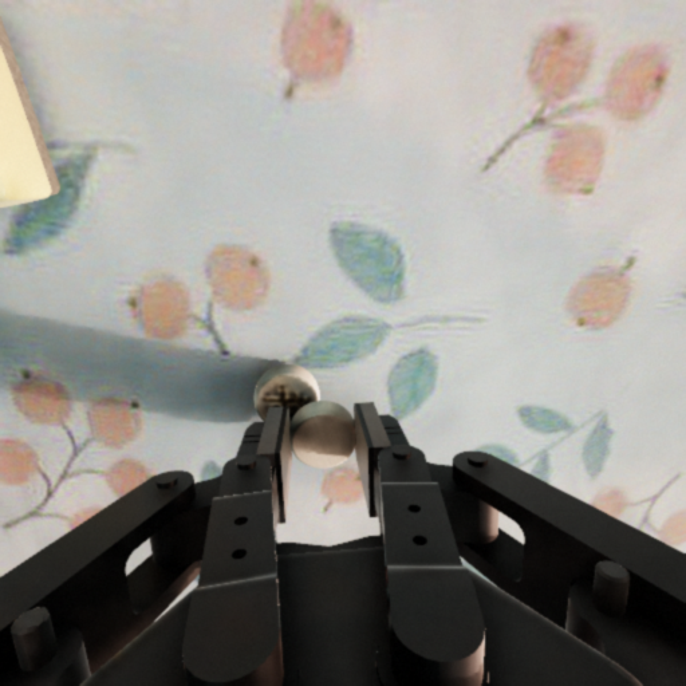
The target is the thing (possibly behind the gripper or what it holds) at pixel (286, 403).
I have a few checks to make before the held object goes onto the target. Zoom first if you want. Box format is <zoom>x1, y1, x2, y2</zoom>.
<zoom>250, 310, 450, 510</zoom>
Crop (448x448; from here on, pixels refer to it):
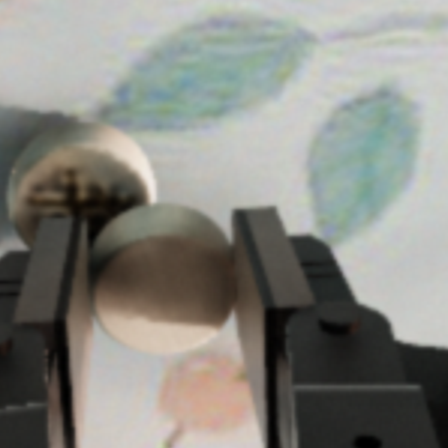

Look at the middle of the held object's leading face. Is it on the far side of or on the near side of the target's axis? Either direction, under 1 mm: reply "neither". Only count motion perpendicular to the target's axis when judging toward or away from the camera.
far side

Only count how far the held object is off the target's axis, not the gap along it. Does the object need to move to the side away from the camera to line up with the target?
No

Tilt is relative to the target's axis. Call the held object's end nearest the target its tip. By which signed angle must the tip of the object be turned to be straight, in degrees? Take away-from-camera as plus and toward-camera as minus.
+4°

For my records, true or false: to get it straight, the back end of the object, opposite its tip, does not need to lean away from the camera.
True

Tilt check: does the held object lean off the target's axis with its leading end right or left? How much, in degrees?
0 deg
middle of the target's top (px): (80, 209)
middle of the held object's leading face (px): (161, 260)
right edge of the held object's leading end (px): (232, 261)
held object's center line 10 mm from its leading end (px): (163, 297)
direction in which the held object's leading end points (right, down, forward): [-0.07, -0.41, 0.91]
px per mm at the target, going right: 6.1
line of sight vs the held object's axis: 35 deg
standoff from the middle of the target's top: 0.0021 m
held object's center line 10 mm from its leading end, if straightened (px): (162, 293)
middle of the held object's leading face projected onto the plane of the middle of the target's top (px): (161, 254)
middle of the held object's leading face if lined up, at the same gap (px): (80, 215)
